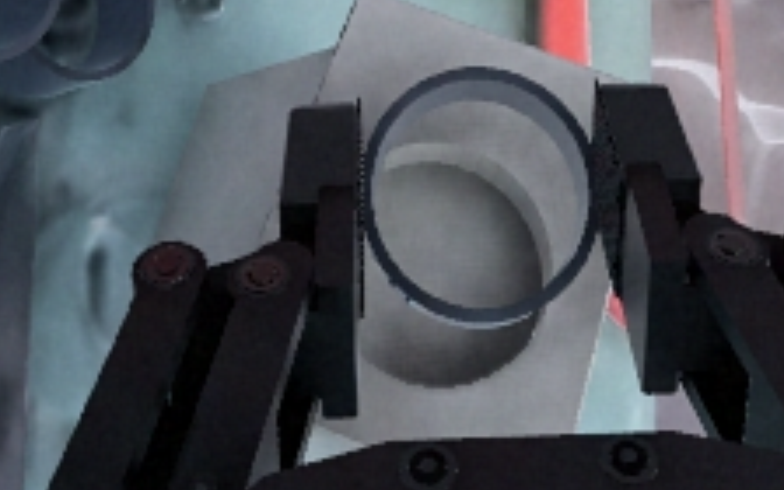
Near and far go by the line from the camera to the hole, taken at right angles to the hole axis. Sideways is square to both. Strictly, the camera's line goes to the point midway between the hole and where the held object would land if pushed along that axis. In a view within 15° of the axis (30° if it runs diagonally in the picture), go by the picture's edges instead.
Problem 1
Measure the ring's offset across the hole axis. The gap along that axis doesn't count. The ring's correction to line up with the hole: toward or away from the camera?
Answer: Toward
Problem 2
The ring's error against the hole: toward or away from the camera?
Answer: Away
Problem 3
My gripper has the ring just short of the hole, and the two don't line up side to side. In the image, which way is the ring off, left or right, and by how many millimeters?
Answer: Right, 2 mm
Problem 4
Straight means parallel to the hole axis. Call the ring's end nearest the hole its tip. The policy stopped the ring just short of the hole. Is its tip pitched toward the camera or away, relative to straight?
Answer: Its tip is pitched away from the camera.
